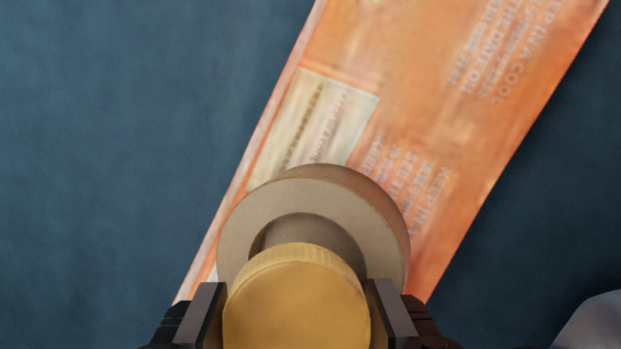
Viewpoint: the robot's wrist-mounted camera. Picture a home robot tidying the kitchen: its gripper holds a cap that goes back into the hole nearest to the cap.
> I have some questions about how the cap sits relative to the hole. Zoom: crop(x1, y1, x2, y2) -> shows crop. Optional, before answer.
crop(180, 49, 480, 349)
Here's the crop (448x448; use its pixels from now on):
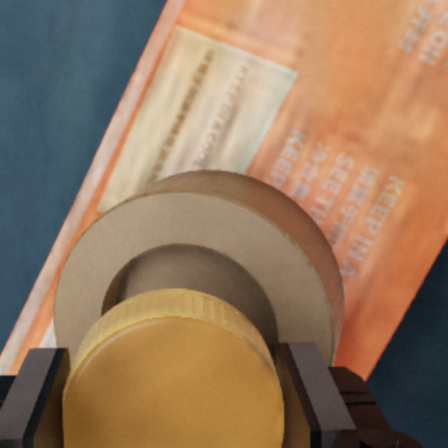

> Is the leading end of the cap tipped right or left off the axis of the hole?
left

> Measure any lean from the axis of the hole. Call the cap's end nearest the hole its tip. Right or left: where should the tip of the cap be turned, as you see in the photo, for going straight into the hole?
right

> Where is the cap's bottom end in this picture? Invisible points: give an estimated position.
(173, 387)

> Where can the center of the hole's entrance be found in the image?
(187, 332)

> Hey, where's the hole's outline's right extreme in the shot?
(278, 341)

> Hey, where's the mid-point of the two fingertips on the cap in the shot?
(173, 406)

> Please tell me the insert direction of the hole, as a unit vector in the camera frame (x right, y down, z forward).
[0.26, -0.19, 0.95]

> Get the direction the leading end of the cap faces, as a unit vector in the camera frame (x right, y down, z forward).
[-0.01, -0.13, 0.99]

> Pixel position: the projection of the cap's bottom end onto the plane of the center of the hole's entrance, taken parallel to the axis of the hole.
(208, 335)

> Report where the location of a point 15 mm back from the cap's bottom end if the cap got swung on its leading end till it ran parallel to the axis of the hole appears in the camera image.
(149, 423)

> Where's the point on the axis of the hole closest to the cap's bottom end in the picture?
(149, 383)
